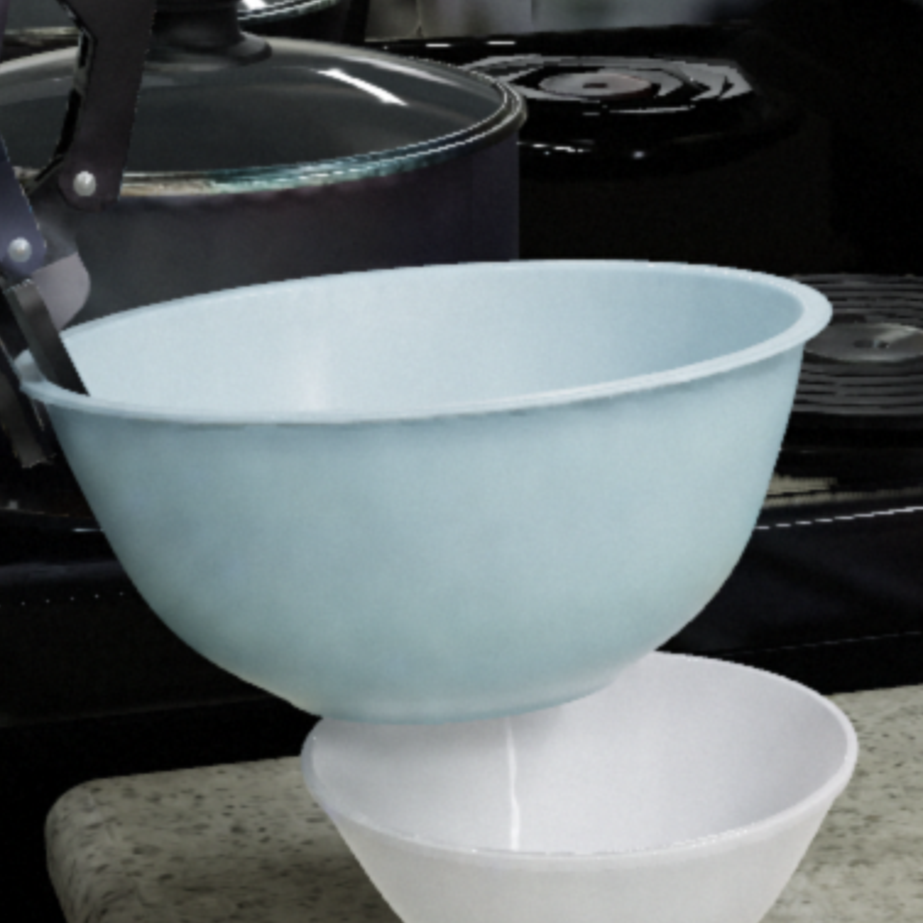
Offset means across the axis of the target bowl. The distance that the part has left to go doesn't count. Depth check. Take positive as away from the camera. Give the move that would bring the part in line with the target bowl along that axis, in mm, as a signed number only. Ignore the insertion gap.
-18.3
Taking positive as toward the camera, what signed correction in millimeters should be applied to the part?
+18.3 mm
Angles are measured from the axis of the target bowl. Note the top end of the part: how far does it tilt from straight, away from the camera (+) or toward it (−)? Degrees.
5°
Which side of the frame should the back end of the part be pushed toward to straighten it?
Right
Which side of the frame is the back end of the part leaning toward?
Left
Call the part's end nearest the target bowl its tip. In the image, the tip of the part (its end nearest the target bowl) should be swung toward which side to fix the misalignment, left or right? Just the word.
left
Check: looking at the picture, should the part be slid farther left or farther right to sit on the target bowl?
Farther right
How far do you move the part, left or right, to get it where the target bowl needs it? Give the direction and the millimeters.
28.3 mm right
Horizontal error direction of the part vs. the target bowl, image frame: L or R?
L
